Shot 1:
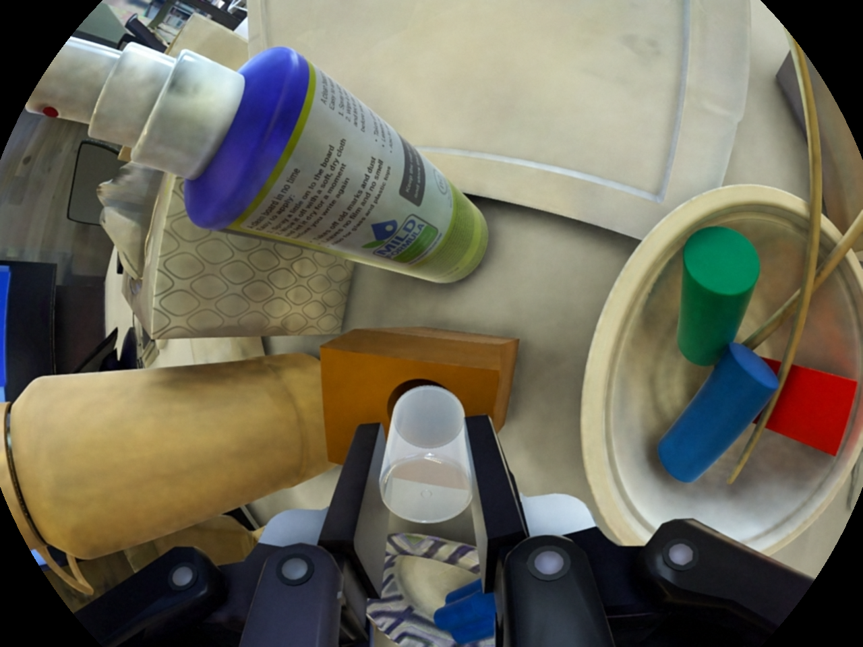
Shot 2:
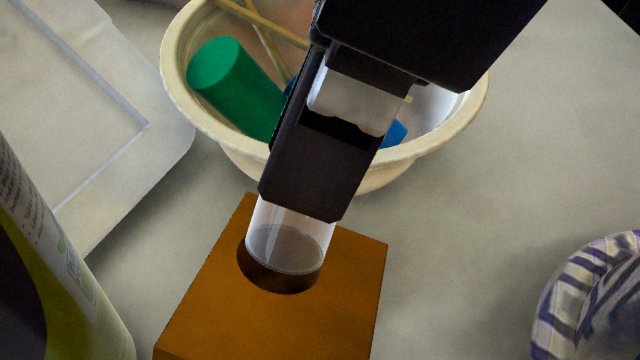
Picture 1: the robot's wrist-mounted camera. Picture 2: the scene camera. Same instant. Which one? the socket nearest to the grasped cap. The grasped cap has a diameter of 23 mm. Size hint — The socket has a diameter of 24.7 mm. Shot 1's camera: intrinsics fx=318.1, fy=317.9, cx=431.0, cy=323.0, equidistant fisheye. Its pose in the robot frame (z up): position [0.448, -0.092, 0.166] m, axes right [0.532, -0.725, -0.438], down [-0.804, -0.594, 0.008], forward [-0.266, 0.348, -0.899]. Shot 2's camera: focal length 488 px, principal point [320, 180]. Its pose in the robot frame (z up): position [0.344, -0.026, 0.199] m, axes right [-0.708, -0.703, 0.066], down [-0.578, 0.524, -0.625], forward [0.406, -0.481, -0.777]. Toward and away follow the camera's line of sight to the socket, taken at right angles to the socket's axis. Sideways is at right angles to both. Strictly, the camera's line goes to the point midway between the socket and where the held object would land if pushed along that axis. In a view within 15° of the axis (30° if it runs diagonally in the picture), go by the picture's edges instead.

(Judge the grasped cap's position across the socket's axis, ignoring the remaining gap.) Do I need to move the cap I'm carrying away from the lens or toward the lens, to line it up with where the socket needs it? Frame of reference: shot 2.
I need to move it toward the lens.
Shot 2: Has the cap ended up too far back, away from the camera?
Yes
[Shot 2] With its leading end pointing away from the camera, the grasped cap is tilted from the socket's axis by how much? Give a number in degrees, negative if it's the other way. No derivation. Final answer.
-11
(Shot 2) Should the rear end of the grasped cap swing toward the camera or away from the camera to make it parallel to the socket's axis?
toward
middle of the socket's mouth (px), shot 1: [422, 413]
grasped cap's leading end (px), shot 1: [428, 418]
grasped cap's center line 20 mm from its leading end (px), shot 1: [427, 452]
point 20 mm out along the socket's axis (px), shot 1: [406, 445]
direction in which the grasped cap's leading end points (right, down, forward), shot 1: [0.01, -0.18, 0.98]
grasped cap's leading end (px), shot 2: [284, 247]
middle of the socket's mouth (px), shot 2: [279, 258]
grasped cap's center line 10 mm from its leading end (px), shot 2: [294, 219]
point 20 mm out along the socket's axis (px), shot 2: [297, 208]
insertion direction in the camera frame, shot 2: [-0.28, 0.75, 0.60]
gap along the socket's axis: 2.3 mm
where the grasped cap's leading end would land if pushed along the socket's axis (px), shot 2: [283, 253]
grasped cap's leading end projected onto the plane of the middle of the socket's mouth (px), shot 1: [430, 415]
